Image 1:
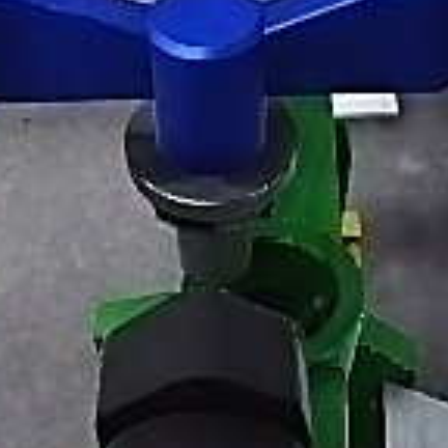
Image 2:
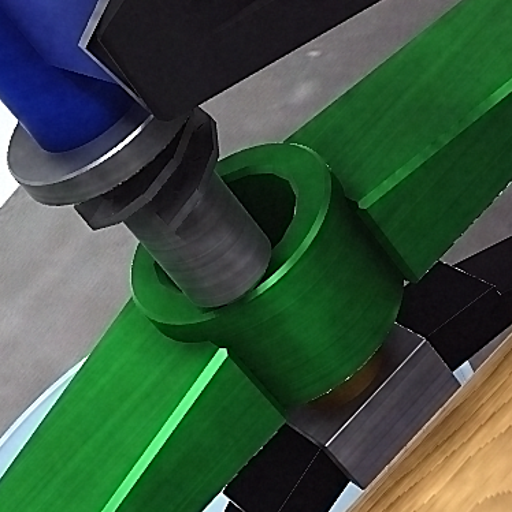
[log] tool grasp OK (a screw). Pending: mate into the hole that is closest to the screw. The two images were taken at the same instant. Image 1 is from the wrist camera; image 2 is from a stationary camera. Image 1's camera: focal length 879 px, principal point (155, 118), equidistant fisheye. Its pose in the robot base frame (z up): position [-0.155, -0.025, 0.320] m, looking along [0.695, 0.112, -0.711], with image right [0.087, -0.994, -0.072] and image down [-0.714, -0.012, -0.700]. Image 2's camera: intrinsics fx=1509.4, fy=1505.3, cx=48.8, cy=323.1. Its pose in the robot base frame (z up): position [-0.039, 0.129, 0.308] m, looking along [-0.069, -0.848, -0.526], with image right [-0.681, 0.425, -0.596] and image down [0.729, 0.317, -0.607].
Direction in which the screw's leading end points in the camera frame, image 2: [0.59, 0.62, 0.52]
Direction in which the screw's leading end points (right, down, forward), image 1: [0.07, 0.69, 0.72]
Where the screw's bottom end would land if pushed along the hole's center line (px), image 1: (215, 261)

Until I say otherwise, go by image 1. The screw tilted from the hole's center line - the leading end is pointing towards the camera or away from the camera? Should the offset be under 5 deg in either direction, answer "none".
none
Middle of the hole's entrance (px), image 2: (224, 228)
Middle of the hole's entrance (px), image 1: (273, 288)
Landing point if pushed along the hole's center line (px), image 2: (237, 280)

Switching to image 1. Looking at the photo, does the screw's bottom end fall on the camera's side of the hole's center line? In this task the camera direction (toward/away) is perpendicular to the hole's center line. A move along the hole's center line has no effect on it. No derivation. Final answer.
No

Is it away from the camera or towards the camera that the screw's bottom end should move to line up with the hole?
Towards
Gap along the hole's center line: 0.7 mm
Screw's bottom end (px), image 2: (234, 276)
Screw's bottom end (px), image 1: (215, 259)
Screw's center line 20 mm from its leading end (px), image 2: (143, 165)
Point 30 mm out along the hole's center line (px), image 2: (87, 64)
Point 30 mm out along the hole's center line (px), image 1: (280, 166)

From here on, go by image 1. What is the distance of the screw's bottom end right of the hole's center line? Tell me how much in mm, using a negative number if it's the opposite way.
-9.5

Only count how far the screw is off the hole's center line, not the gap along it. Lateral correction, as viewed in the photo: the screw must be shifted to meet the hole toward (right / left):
Right
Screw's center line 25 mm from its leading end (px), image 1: (211, 160)

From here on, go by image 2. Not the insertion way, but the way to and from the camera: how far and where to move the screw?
10.5 mm farther from the camera

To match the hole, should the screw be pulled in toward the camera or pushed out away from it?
Pushed out
